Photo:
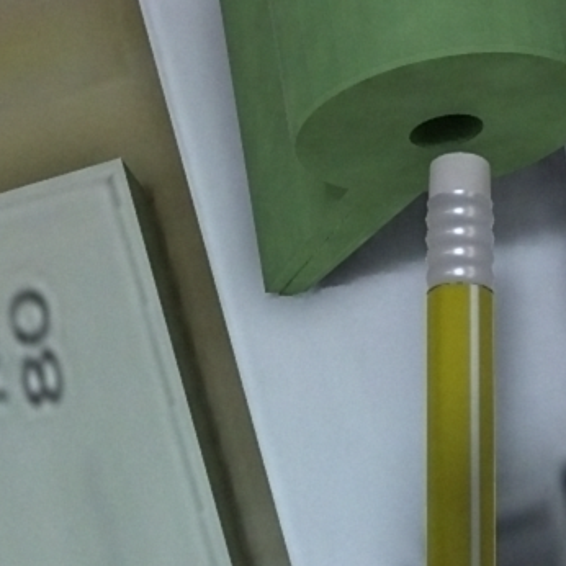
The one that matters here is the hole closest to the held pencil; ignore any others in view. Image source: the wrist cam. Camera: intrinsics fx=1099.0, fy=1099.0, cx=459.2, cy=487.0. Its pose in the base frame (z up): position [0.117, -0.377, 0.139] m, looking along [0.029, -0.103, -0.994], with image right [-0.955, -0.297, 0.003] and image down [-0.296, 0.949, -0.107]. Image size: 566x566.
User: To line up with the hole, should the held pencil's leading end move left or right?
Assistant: Left
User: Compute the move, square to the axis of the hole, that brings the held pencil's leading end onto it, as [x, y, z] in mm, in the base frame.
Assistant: [0.5, 0.3, -4.3]
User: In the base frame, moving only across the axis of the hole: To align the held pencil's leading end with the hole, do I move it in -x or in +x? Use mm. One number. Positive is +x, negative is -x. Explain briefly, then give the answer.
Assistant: Move right ≈ -0.9 mm, along [-0.89, -0.45, 0.07]
Move away from the camera ≈ 4.2 mm, along [-0.06, -0.03, -1.00]
x: -0.9 × -0.89 + 4.2 × -0.06 = 0.5 mm
Final answer: 0.5
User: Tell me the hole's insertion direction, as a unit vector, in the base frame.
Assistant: [0.45, -0.89, 0.00]
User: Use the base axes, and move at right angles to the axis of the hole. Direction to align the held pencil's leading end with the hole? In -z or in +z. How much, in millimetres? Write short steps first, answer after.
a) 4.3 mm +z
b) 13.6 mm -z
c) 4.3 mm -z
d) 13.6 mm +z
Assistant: Move right ≈ -0.9 mm, along [-0.89, -0.45, 0.07]
Move away from the camera ≈ 4.2 mm, along [-0.06, -0.03, -1.00]
z: -0.9 × 0.07 + 4.2 × -1.0 = -4.3 mm
Final answer: c
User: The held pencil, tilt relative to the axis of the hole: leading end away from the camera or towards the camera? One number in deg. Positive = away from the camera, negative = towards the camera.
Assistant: 4
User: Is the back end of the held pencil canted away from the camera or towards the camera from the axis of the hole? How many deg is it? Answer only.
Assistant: 4 deg towards
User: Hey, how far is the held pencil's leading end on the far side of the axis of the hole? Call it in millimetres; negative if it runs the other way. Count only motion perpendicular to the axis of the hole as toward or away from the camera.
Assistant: -4.2
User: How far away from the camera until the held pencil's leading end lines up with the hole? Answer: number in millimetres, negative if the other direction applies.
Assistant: 4.2
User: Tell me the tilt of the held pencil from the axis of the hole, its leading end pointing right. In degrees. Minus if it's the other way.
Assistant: 9
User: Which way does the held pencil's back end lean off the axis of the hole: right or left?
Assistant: Left
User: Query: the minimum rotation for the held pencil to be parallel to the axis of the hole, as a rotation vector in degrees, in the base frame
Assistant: [-3, -2, 10]
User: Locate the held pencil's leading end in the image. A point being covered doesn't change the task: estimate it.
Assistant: (459, 161)
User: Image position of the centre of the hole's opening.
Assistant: (446, 131)
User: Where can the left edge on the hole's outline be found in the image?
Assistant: (409, 138)
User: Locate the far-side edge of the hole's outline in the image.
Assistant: (449, 147)
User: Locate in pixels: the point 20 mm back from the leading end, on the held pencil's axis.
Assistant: (460, 336)
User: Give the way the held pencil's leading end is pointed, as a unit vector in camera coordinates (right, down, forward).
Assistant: [0.00, -0.99, 0.17]
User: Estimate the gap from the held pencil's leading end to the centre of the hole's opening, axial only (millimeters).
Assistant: 5.5
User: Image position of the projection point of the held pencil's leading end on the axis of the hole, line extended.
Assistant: (454, 177)
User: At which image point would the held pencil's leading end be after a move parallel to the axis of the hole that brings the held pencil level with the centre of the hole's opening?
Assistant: (451, 114)
